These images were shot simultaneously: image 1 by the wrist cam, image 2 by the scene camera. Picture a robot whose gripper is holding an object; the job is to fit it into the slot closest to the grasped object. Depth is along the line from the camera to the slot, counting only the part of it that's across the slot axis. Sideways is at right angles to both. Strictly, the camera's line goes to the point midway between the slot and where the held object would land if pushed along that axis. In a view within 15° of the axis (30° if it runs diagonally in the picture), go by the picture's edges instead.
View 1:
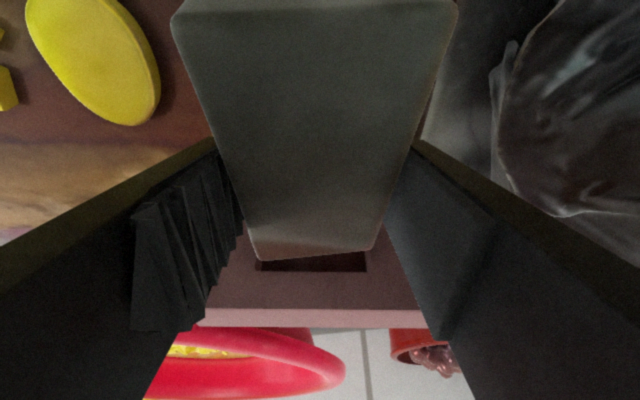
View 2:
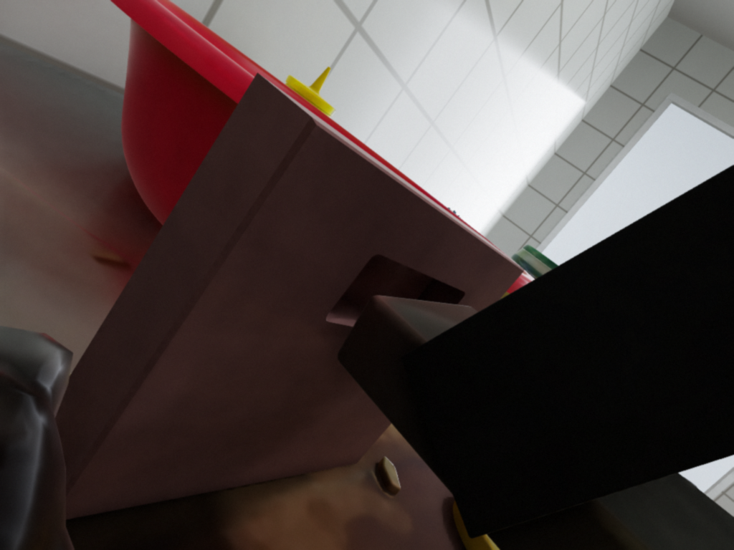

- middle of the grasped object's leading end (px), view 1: [313, 238]
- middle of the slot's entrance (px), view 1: [313, 250]
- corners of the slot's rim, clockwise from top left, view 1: [261, 231], [367, 232], [373, 272], [253, 271]
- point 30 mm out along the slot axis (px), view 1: [312, 204]
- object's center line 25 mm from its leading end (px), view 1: [313, 202]
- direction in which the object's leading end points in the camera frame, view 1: [-0.02, 0.63, 0.78]
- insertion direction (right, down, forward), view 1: [-0.01, 0.68, 0.73]
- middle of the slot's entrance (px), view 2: [405, 305]
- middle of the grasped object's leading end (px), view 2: [409, 326]
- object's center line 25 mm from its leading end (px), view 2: [482, 394]
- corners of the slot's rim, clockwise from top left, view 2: [375, 252], [467, 293], [426, 341], [322, 320]
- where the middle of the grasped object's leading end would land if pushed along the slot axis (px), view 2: [398, 313]
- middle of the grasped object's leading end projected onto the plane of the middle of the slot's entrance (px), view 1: [313, 244]
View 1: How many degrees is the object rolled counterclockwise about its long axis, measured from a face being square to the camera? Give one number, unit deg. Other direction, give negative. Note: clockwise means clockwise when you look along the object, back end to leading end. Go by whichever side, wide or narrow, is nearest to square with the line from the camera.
5
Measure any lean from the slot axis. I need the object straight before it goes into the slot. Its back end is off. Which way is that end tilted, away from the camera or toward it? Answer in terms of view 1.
Toward the camera.
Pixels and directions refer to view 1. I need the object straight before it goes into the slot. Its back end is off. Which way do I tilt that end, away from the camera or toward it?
Away from the camera.
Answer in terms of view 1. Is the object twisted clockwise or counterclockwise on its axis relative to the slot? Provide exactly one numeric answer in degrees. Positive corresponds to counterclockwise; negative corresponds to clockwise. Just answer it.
7
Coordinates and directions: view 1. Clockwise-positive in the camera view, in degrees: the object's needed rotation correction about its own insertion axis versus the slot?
7°
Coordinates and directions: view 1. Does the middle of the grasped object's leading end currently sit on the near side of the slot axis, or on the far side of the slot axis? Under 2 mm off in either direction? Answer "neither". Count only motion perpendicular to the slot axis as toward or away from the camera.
far side
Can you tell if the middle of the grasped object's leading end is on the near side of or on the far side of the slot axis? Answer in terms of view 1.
far side
